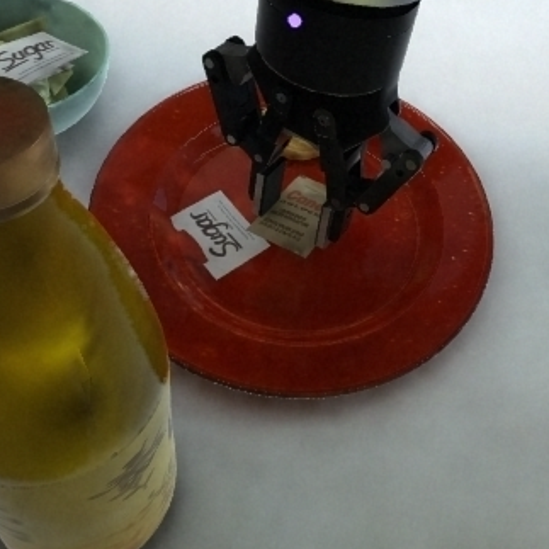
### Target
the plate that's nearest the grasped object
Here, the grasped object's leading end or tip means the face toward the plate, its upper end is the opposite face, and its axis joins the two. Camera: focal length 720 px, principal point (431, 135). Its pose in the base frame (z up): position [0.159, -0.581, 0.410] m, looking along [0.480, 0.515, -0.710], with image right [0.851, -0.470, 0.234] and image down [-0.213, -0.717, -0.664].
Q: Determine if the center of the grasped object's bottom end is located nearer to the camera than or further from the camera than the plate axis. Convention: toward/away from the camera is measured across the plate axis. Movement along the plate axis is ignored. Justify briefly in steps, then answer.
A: Leading end at (302, 214), plate at (302, 204)
Gap along the axis ≈ 20.1 mm
Pushed straight in, it lands at (299, 232)
Its miss has a component of 28.1 px nearer to the camera
Scale that way ≈ 1.26 px/mm
Offset = 28.1 / 1.26 = 22.3 mm
Answer: nearer

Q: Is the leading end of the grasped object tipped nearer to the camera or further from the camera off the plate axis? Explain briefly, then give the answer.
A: If it were straight, the grasped object would be seen about 36° from end-on
It's seen about 44° from end-on
Its upper end leans 44 - 36 = 8° further from the camera, so its leading end points nearer to the camera
Answer: nearer

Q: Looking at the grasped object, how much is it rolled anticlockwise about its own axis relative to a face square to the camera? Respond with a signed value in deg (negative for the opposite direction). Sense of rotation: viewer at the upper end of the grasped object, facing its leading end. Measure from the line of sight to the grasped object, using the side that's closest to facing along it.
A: -24

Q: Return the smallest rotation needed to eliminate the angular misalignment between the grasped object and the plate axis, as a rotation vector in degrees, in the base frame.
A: [7, -4, 0]

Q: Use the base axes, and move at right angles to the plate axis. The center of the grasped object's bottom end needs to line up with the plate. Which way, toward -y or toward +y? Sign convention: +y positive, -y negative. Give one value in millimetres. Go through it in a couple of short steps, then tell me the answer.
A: Move to the right ≈ -1.1 mm, along [0.86, -0.50, 0.00]
Move further from the camera ≈ 22.4 mm, along [0.50, 0.86, 0.00]
y: -1.1 × -0.5 + 22.4 × 0.86 = 19.8 mm
Answer: 19.8

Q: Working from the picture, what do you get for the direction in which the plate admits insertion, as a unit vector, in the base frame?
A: [0.00, 0.00, -1.00]

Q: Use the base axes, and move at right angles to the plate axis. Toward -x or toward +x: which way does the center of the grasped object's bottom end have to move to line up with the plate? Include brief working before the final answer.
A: Move to the right ≈ -1.1 mm, along [0.86, -0.50, 0.00]
Move further from the camera ≈ 22.4 mm, along [0.50, 0.86, 0.00]
x: -1.1 × 0.86 + 22.4 × 0.5 = 10.3 mm
Answer: +x

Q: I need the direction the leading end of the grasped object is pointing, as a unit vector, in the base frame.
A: [-0.07, -0.12, -0.99]
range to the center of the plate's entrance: 48.6 cm
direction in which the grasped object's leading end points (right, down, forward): [-0.23, 0.76, 0.61]
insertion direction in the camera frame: [-0.23, 0.66, 0.71]
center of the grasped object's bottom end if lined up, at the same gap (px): (306, 185)
